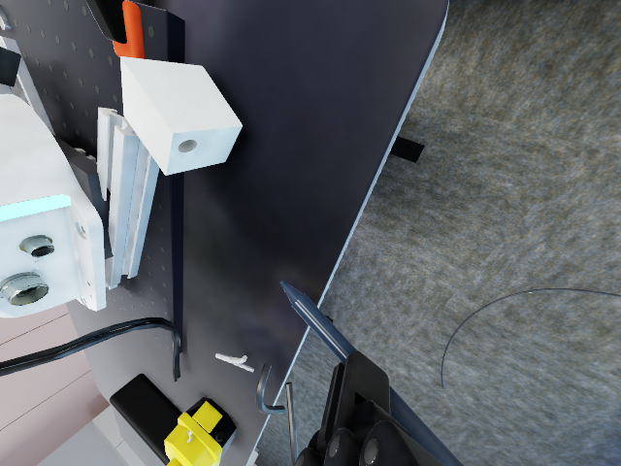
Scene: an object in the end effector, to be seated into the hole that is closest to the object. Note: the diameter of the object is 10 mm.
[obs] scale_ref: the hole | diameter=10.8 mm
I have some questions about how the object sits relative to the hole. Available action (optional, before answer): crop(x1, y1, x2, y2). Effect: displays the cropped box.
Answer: crop(130, 70, 410, 350)
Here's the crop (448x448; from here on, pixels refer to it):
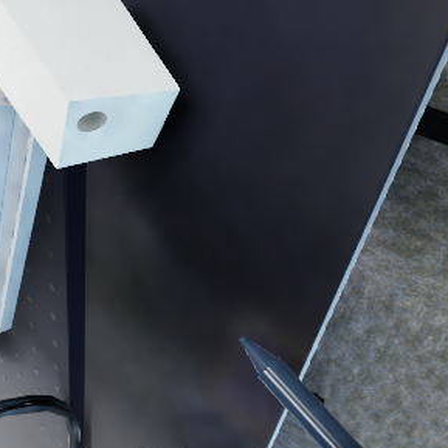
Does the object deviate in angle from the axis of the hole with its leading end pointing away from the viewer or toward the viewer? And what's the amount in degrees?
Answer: Away, 18°
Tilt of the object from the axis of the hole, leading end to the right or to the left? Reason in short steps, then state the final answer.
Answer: Leading end at (241, 337)
30 mm back along its center line: (299, 400)
If it were straight, that would be at (287, 404)
The difference has a component of 11.5 px to the right
At about 2.89 px/mm, that's 11.5 / 2.89 = 4.0 mm
Its rear end leans asin(4.0 / 30) = 8° that way, so its leading end points to the left
=> Left
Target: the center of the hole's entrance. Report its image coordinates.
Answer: (92, 122)
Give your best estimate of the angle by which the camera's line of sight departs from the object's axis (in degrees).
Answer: 80°
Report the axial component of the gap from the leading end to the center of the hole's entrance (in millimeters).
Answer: 93.5 mm
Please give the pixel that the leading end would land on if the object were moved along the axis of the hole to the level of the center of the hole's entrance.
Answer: (93, 122)
